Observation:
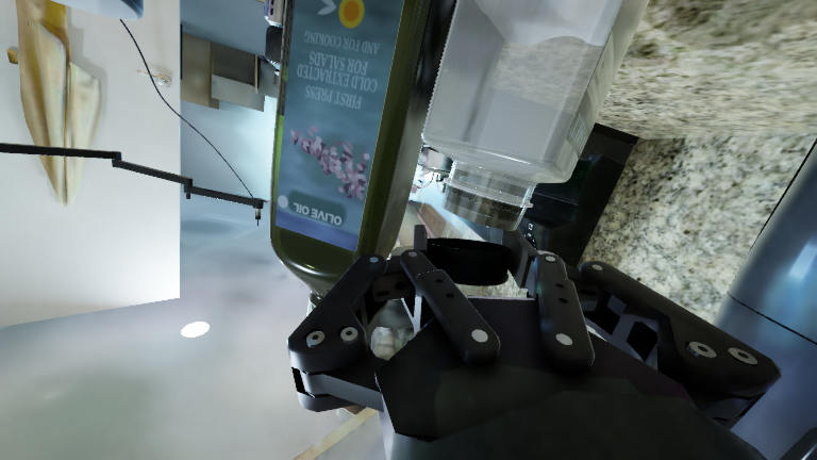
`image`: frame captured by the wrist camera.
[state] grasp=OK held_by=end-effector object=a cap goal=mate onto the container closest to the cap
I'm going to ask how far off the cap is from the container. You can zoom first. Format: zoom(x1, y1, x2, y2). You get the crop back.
zoom(410, 190, 570, 350)
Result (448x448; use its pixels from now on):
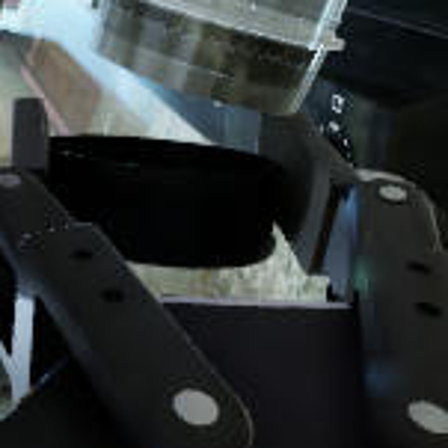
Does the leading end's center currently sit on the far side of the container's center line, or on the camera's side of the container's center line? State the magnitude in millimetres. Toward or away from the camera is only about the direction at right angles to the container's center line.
Unclear from this view: somewhere between 13 mm to the camera's side and 6 mm to the far side. A closer look or another angle would help.
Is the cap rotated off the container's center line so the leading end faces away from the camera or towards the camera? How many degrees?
Away, 8°
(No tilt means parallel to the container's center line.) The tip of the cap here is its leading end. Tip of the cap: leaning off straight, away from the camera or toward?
Away
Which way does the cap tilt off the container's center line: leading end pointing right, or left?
Left
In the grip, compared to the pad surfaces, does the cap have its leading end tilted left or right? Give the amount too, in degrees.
Right, 2°
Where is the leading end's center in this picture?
(156, 150)
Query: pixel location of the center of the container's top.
(189, 76)
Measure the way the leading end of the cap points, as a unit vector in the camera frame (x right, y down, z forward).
[0.07, -0.99, -0.09]
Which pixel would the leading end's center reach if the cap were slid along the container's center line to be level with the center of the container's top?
(180, 79)
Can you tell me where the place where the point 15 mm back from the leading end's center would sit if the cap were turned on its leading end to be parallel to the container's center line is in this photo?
(136, 209)
